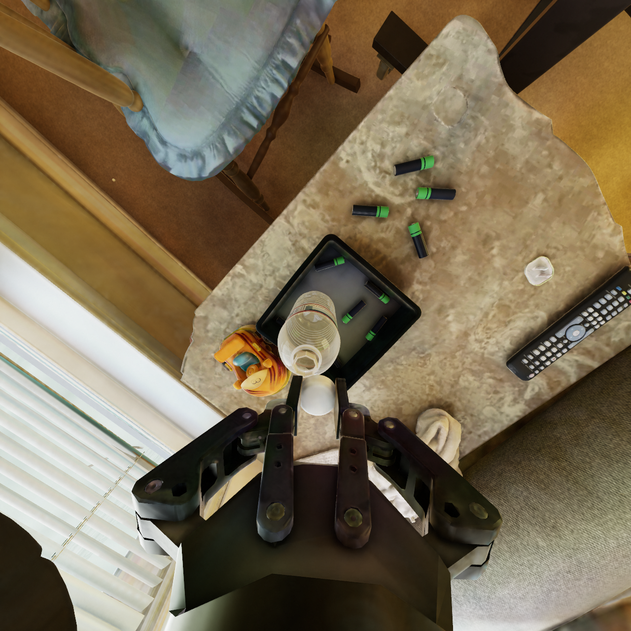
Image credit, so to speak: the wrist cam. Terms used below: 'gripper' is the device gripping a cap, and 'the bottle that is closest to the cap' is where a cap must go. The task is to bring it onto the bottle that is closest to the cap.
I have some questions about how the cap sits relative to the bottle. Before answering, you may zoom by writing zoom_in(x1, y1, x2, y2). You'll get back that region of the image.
zoom_in(280, 340, 380, 440)
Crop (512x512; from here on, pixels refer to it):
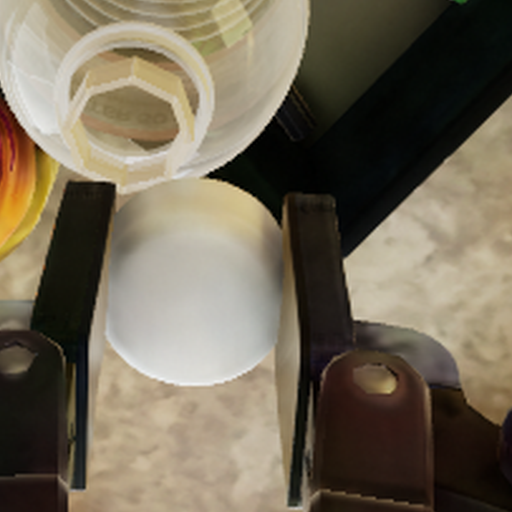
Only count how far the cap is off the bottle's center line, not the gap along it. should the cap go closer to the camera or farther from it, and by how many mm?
closer to the camera, 2.3 mm
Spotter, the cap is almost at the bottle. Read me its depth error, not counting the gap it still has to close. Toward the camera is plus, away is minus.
-2.3 mm
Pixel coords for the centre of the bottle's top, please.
(127, 136)
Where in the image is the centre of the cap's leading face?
(193, 262)
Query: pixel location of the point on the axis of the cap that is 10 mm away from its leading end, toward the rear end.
(192, 302)
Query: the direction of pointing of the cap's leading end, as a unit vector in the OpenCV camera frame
[0.03, -0.25, 0.97]
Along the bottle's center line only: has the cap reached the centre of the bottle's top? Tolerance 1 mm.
No
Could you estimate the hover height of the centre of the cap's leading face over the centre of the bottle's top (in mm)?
30.9 mm
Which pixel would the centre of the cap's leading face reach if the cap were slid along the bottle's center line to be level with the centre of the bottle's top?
(199, 156)
